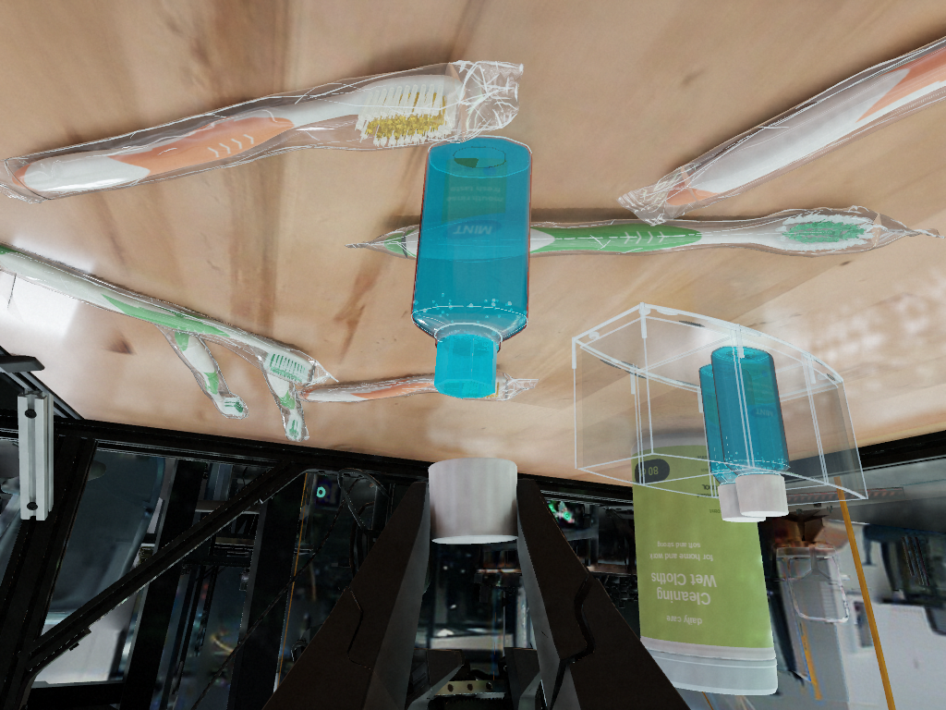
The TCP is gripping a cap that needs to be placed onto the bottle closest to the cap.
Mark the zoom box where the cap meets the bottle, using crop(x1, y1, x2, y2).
crop(370, 340, 610, 580)
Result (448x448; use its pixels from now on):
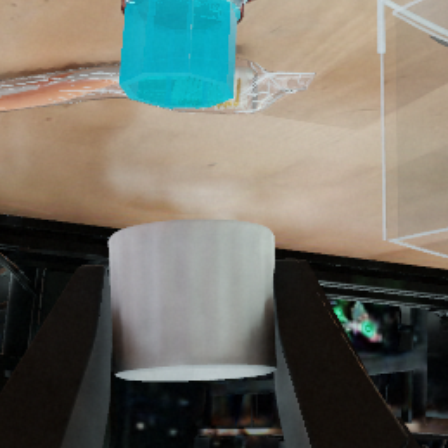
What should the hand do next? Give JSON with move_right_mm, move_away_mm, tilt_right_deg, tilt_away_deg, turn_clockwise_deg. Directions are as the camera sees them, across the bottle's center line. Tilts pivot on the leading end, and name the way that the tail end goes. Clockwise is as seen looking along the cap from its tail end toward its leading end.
{"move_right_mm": -3.4, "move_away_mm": 7.3, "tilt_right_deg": -5, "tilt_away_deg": 1, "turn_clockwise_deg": 0}
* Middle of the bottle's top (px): (176, 91)
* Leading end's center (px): (191, 236)
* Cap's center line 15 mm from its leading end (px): (195, 348)
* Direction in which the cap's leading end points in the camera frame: [-0.04, -0.92, 0.39]
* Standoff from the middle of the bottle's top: 23.7 mm
